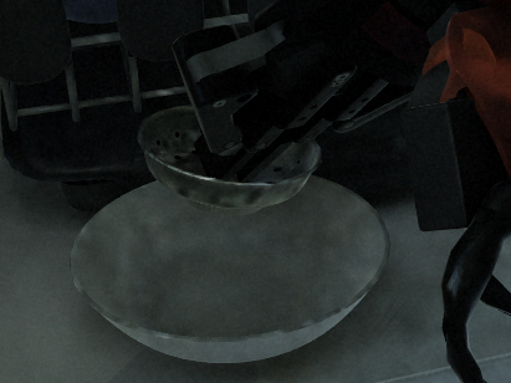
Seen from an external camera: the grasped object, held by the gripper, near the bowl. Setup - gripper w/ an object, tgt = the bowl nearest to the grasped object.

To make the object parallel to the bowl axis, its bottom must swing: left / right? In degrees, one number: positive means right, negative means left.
12
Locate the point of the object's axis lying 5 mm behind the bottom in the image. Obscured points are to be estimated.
(223, 185)
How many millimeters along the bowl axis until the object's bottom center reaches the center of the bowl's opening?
14.0 mm
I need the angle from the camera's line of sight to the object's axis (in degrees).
64
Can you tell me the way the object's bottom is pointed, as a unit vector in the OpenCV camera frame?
[-0.11, 0.86, 0.50]
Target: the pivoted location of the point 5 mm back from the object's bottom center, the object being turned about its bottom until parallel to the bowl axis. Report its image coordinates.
(221, 185)
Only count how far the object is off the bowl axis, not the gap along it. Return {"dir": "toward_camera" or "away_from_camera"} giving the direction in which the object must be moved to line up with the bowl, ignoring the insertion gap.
{"dir": "toward_camera"}
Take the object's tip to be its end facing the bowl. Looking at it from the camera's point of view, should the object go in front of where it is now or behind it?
front
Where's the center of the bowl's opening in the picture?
(229, 245)
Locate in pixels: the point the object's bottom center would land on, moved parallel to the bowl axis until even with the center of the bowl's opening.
(224, 222)
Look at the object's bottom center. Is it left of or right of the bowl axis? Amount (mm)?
1.2 mm left
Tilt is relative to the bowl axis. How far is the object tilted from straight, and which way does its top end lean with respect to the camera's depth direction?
4 degrees, top end away from the camera
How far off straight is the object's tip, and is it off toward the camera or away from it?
4°, toward the camera
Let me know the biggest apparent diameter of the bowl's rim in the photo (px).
306
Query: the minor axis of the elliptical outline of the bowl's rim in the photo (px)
165
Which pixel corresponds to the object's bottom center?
(222, 195)
